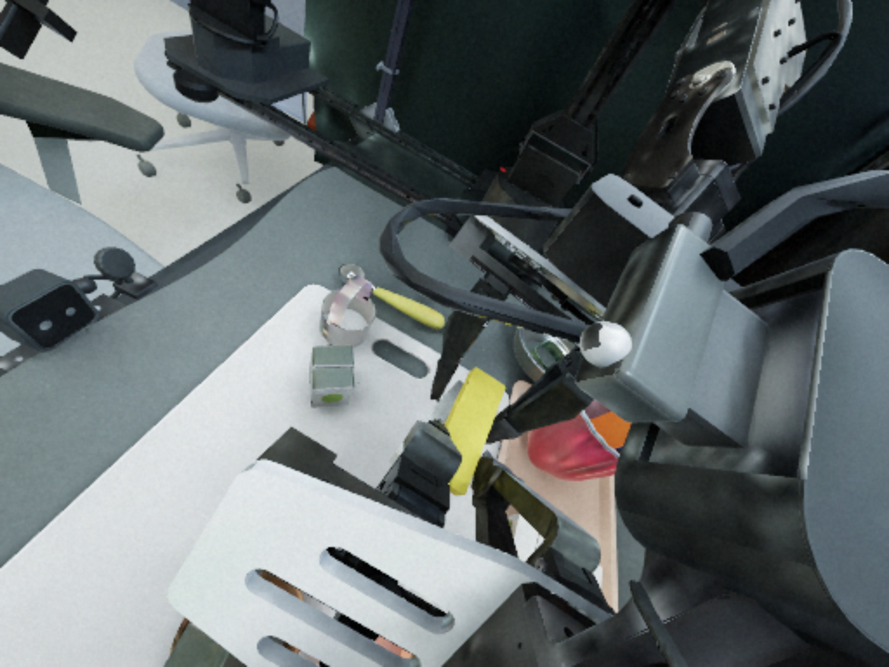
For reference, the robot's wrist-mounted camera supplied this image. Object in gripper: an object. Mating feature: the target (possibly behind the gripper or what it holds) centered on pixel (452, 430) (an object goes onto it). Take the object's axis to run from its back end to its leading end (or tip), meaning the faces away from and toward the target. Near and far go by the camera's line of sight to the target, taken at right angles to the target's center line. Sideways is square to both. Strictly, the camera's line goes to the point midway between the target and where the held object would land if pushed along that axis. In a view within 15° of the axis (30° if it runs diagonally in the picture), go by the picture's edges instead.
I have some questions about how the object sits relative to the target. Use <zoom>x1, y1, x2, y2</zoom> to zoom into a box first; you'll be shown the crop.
<zoom>340, 340, 560, 560</zoom>
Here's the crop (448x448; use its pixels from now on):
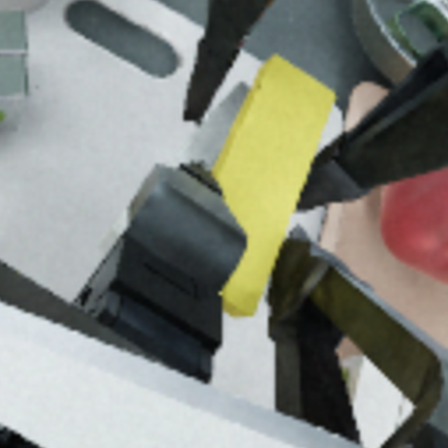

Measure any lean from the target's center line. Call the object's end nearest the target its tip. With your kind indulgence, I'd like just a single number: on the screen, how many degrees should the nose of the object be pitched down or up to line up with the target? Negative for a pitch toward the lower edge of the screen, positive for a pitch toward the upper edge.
-5°

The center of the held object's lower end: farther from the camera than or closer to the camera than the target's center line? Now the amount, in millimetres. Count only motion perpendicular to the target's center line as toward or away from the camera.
1 mm farther

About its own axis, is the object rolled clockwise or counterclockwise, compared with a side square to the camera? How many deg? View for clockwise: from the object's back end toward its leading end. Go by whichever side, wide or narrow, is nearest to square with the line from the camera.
33° counterclockwise

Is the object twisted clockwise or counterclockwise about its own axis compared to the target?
Counterclockwise

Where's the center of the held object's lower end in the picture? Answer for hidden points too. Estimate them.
(251, 179)

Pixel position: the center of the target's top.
(227, 184)

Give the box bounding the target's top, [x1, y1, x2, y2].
[111, 76, 322, 321]

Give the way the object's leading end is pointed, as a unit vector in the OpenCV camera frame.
[-0.40, 0.47, 0.78]

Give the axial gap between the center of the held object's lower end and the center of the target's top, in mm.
10

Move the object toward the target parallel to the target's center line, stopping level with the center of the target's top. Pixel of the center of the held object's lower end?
(237, 190)

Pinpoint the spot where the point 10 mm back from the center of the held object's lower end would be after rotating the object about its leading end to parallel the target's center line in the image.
(265, 167)
